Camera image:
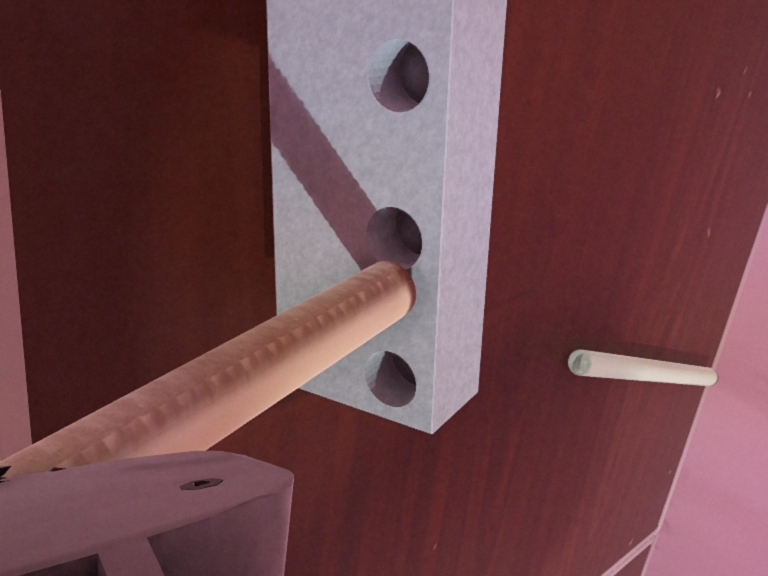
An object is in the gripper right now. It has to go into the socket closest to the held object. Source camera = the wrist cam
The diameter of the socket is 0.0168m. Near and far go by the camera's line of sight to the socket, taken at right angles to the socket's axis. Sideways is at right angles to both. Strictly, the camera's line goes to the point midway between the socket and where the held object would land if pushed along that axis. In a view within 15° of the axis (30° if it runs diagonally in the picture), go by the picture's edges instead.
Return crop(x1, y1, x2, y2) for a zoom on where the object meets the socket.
crop(240, 160, 500, 420)
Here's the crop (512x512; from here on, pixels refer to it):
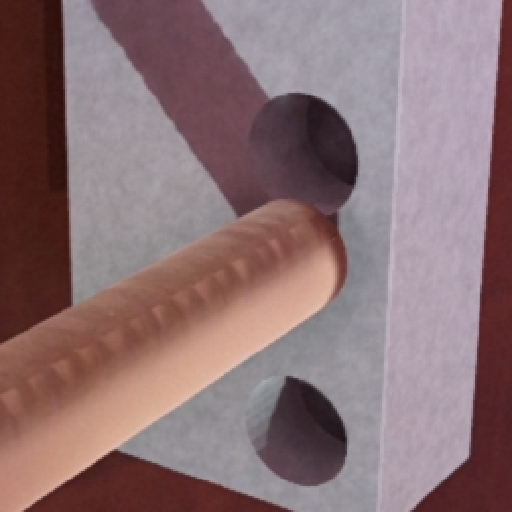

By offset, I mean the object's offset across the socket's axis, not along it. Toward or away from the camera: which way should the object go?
Toward the camera

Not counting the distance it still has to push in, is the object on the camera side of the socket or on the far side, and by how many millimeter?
On the far side, 5.1 mm.

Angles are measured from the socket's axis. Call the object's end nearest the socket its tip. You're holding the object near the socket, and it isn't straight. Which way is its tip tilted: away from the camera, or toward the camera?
away

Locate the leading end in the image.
(295, 255)

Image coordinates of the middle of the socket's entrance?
(302, 155)

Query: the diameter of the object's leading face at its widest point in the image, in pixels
117 px

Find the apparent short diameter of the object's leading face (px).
95 px

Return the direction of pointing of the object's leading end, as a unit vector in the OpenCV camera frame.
[0.50, -0.30, 0.81]

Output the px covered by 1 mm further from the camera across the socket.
6.2

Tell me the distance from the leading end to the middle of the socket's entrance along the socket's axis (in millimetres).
4.7 mm

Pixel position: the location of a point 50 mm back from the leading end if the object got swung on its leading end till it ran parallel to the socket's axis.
(43, 397)

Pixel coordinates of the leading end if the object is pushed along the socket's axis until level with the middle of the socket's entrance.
(313, 244)
